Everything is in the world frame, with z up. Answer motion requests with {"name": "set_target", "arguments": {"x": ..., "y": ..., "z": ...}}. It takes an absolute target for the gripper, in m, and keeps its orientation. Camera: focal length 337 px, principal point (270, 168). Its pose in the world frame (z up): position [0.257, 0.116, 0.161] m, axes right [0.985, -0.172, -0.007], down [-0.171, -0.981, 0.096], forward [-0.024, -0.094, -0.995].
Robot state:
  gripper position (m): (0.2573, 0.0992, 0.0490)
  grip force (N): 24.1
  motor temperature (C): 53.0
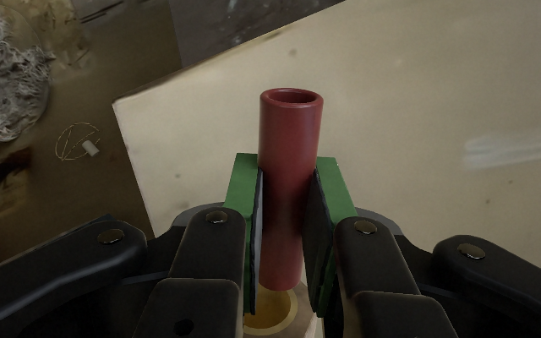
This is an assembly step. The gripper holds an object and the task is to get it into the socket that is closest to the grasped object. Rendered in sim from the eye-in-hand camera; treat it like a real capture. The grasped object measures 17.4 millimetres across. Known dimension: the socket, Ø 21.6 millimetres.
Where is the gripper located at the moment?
(0.2573, 0.0992, 0.0490)
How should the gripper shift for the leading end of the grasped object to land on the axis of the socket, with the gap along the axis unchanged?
{"name": "set_target", "arguments": {"x": 0.2510, "y": 0.0976, "z": 0.0565}}
